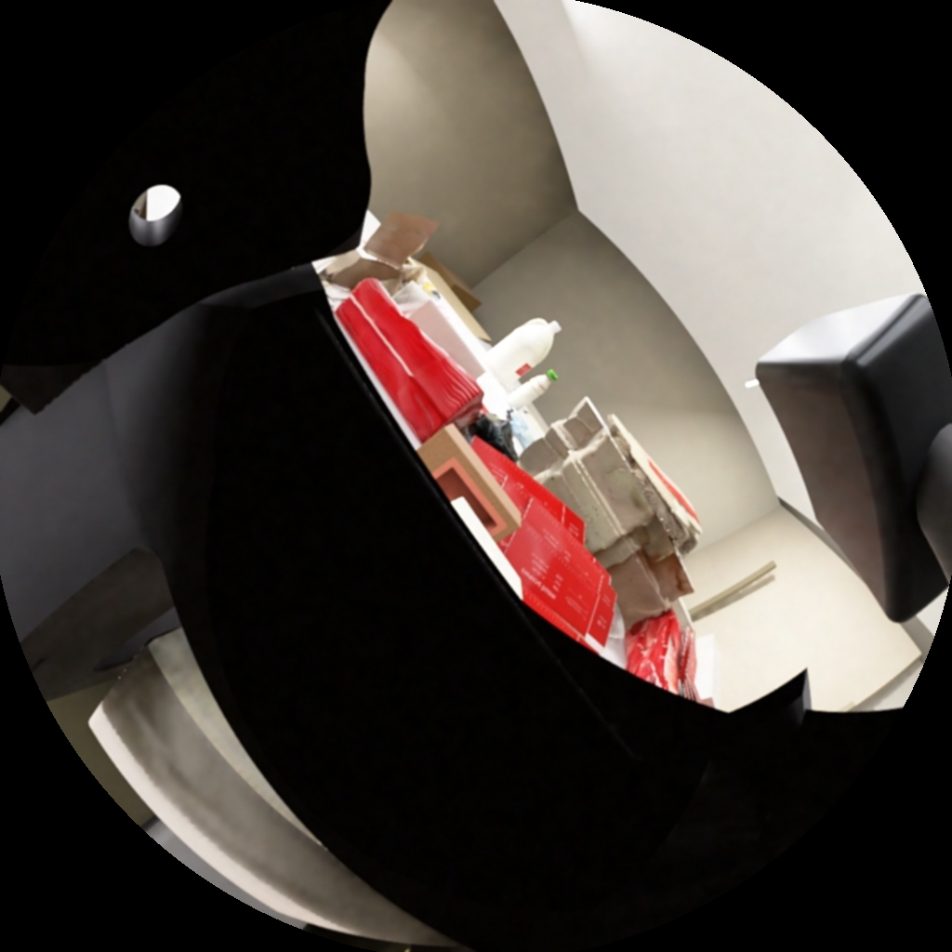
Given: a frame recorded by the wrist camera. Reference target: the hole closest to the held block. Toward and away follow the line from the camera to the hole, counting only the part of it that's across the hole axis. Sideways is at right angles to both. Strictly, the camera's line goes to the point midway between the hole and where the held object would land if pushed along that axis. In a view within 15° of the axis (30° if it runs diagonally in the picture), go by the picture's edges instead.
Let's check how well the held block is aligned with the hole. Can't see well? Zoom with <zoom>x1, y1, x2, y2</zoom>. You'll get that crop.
<zoom>320, 390, 560, 630</zoom>
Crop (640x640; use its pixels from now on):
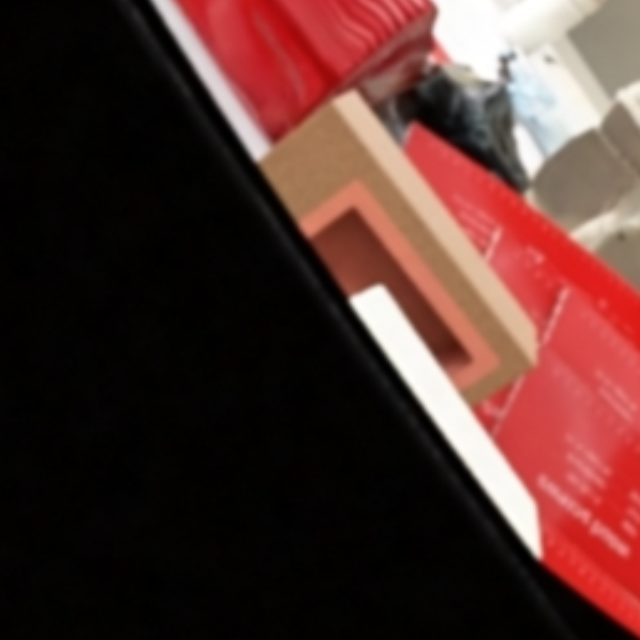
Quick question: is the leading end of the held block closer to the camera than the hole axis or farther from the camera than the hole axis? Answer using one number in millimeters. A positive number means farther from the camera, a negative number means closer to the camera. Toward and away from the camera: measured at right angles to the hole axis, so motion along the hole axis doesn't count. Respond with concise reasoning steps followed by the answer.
Leading end at [337, 476], hole at [331, 342]
Gap along the axis ≈ 106.8 mm
Pushed straight in, it lands at [390, 343]
Its miss has a component of 25.5 px closer to the camera
Scale that way ≈ 2.32 px/mm
Offset = 25.5 / 2.32 = 11.0 mm
Answer: -11.0
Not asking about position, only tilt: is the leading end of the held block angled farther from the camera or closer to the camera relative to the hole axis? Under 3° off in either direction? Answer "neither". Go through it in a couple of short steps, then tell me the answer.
Leading end at [337, 476]
10 mm back along its center line: [331, 486]
If it were straight, that would be at [330, 494]
The difference has a component of 6.8 px closer to the camera
At about 3.04 px/mm, that's 6.8 / 3.04 = 2.2 mm
Its tail end leans asin(2.2 / 10) = 13° that way, so its leading end points farther from the camera
Answer: Farther
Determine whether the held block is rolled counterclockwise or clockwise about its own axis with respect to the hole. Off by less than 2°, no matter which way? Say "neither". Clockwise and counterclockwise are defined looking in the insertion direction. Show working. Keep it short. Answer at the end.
Across its leading end, its midline runs from [260, 366] to [413, 581]
Matched to the hole, that would run from [258, 368] to [416, 579]
So it's rolled about 1° clockwise
Answer: neither
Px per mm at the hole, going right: 2.5
